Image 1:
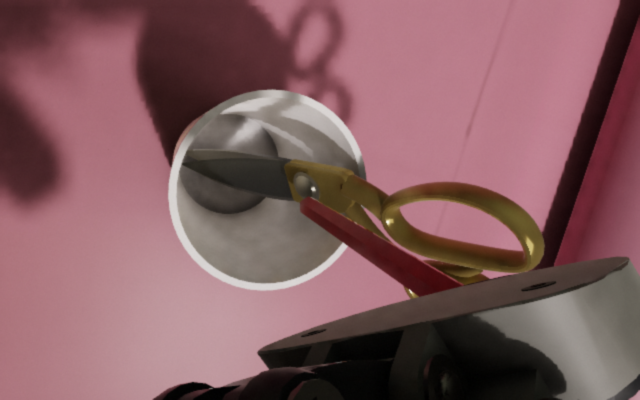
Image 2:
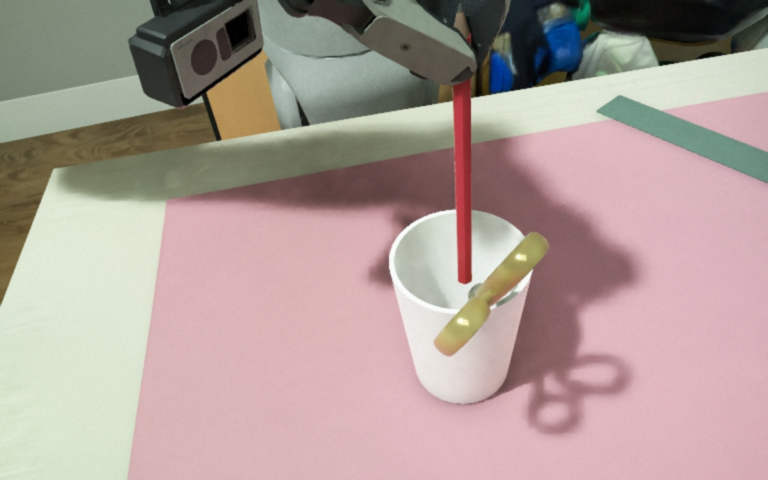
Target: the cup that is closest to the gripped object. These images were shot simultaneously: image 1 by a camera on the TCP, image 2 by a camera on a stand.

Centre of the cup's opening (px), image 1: (272, 192)
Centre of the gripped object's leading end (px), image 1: (308, 206)
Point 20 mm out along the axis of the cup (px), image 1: (284, 201)
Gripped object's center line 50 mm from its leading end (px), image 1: (349, 232)
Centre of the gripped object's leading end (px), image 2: (464, 278)
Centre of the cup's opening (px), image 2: (460, 258)
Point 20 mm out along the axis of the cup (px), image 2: (459, 233)
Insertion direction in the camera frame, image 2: [0.10, 0.71, 0.69]
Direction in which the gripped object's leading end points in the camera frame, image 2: [0.10, 0.73, 0.68]
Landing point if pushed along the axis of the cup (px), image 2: (464, 279)
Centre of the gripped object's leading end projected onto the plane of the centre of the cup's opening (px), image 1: (308, 206)
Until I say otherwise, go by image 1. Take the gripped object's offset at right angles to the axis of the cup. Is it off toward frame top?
No
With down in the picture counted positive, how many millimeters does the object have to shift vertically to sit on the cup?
-6.6 mm
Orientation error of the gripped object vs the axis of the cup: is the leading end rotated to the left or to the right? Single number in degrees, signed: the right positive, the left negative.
1
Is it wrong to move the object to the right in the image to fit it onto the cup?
Yes
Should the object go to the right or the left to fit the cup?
It should go to the left.
